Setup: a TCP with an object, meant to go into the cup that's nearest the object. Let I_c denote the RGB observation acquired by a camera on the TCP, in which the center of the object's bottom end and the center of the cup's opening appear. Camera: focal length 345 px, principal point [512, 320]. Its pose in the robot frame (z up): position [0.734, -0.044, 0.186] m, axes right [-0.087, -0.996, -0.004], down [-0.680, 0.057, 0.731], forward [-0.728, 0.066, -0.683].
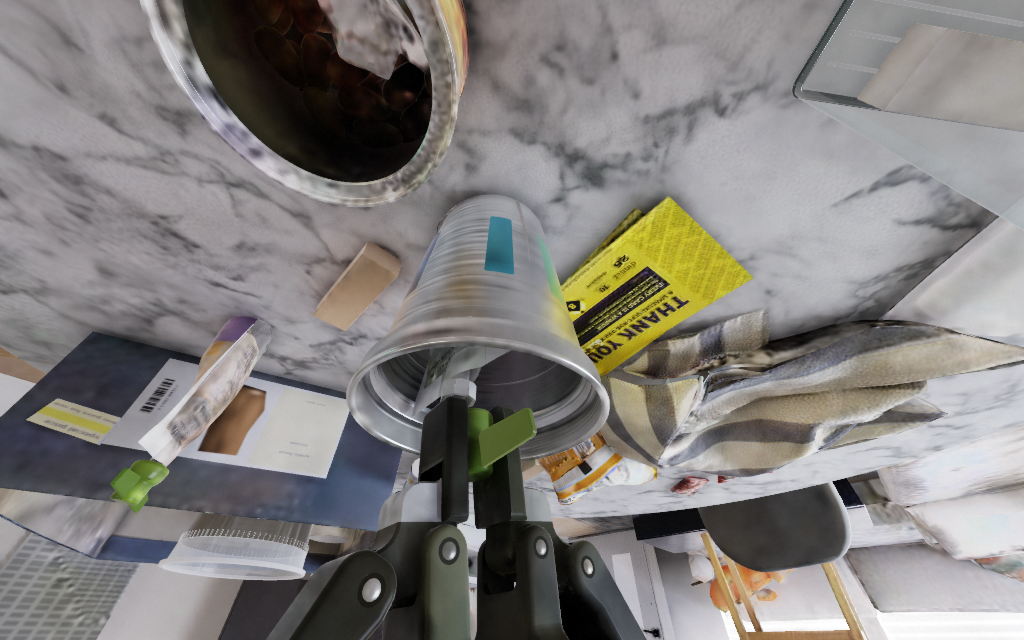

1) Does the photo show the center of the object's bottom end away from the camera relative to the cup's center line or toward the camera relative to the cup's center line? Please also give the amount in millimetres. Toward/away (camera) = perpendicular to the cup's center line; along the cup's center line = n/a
toward, 5.7 mm
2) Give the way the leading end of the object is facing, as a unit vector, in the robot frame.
[0.07, 0.17, -0.98]
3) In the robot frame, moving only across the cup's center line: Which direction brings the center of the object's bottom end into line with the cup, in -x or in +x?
-x
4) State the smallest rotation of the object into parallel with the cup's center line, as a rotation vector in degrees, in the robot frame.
[-10, 4, 0]
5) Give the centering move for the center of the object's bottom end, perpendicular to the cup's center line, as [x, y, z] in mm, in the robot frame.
[-6.6, -3.6, 0.0]
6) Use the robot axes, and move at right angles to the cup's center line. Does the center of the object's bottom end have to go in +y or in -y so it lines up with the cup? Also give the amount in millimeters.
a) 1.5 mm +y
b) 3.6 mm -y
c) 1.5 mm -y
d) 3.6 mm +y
b
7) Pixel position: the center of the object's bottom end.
[467, 415]
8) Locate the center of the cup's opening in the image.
[480, 418]
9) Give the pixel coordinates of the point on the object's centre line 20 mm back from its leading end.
[473, 470]
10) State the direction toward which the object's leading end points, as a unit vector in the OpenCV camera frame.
[-0.17, -0.76, 0.63]
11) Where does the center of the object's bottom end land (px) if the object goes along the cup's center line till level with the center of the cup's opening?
[468, 410]
